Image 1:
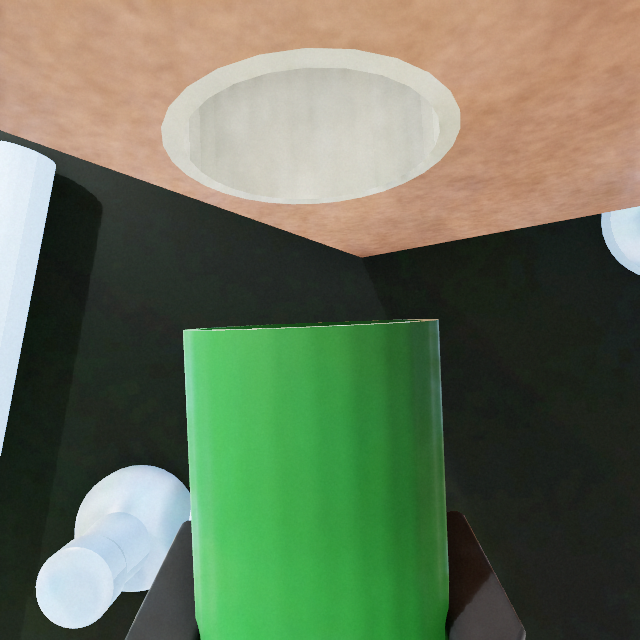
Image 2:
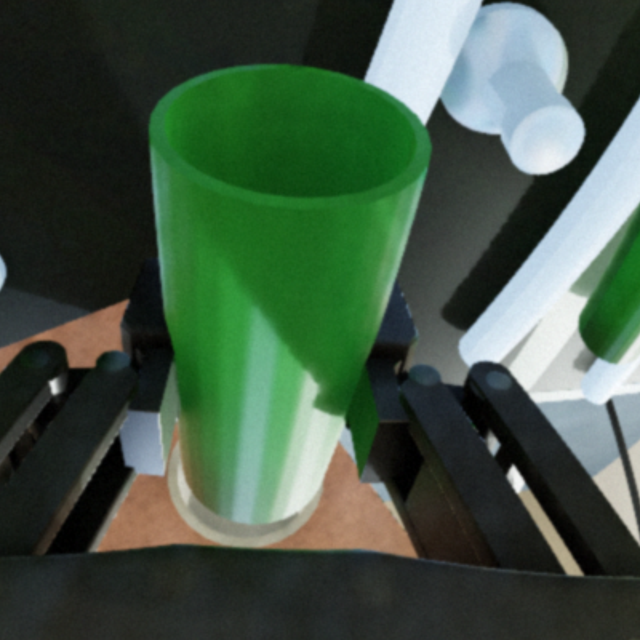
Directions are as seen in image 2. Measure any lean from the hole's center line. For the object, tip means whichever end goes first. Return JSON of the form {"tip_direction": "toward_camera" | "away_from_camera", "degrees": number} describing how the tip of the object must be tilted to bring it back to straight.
{"tip_direction": "away_from_camera", "degrees": 4}

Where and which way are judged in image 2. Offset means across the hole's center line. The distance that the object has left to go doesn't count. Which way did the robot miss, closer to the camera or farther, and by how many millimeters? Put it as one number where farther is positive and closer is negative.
-5.1 mm

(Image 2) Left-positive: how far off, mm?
-1.5 mm

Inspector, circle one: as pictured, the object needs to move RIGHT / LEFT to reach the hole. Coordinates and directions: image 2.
Left
